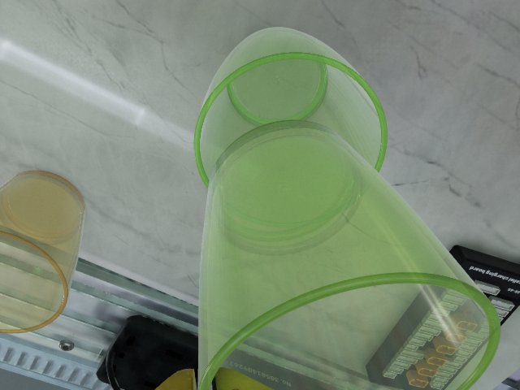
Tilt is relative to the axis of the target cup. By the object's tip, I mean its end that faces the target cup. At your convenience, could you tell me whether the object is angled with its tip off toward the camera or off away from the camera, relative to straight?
Toward
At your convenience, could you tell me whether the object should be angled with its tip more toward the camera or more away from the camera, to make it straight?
Away
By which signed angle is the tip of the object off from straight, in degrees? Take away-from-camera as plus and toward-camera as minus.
-8°
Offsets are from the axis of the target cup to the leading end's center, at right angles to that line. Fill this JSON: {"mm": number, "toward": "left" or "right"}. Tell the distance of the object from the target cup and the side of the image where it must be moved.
{"mm": 6, "toward": "right"}
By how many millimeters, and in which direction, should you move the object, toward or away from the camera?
7 mm away from the camera
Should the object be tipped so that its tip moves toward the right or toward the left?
Its tip should move toward the right.
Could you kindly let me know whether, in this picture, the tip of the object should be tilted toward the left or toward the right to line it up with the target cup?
The tip should be tilted toward the right.
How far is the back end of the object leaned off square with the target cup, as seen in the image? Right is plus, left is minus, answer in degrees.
7°
